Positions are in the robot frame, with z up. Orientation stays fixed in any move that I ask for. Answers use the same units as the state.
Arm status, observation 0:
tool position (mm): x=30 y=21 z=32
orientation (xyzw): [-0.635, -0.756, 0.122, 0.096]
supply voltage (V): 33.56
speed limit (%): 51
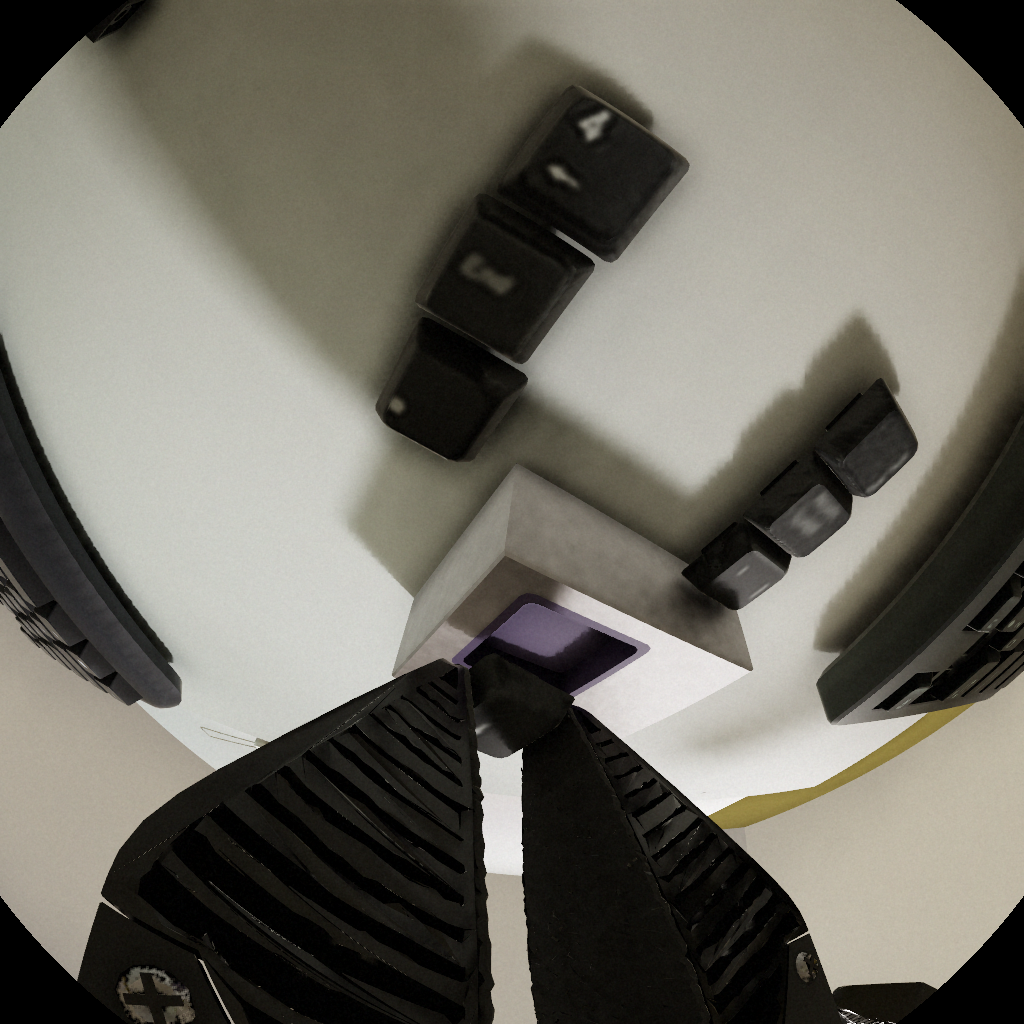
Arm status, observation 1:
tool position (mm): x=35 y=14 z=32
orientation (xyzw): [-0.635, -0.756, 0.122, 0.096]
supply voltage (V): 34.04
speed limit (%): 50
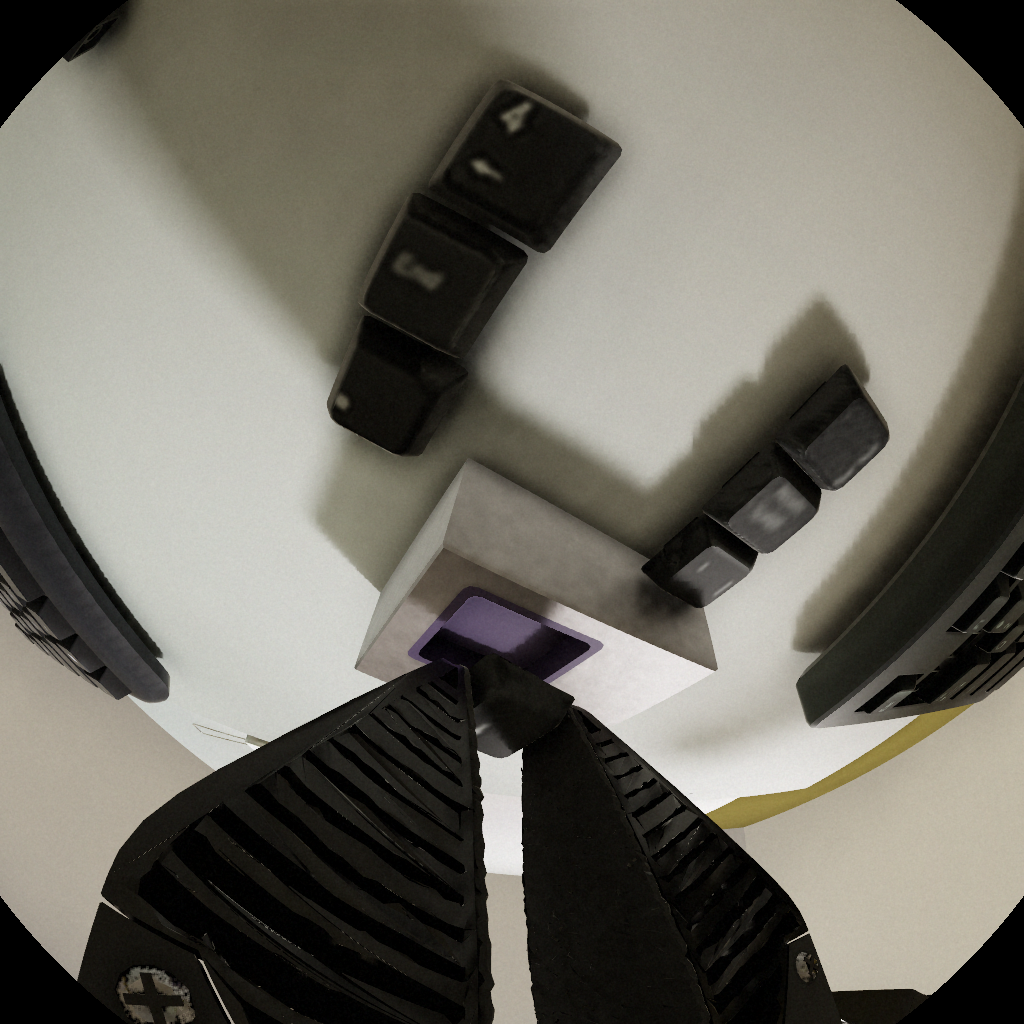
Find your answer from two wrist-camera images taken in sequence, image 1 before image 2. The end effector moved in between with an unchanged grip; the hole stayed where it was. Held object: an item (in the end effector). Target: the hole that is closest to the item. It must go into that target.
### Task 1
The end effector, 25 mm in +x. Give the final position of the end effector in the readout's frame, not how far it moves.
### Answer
x=60 y=14 z=32
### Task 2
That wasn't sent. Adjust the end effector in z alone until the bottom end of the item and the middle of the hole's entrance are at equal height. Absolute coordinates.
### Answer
x=35 y=14 z=25
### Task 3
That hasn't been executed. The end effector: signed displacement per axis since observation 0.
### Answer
x=5 y=-7 z=0
